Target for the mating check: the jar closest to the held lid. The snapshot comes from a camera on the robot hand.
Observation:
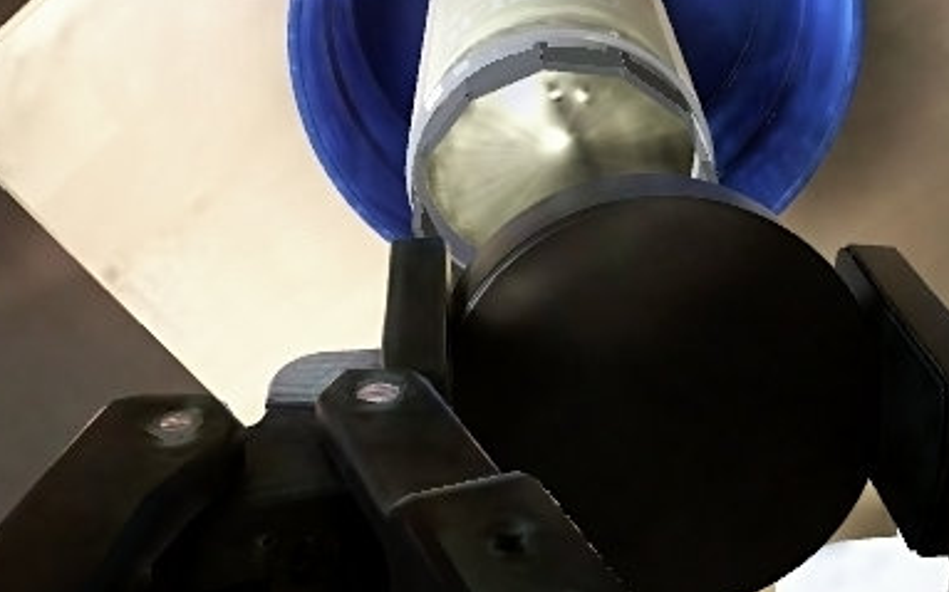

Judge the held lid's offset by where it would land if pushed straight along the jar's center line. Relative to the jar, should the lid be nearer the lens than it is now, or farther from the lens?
Nearer
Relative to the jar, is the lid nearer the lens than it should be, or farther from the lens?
Farther
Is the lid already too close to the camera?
No
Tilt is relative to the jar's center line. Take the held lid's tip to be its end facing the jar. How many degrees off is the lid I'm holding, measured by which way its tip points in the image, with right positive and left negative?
-6°
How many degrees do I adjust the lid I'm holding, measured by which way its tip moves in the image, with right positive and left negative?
6°
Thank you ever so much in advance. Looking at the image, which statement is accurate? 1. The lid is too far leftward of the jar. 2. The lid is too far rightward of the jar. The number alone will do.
2
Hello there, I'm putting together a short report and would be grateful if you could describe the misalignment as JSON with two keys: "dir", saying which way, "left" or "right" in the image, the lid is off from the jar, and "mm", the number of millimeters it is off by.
{"dir": "right", "mm": 6.3}
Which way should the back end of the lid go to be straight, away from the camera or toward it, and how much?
Away from the camera, 11 degrees.
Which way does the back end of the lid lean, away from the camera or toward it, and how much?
Toward the camera, 11 degrees.
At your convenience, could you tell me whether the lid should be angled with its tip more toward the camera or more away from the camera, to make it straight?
Toward
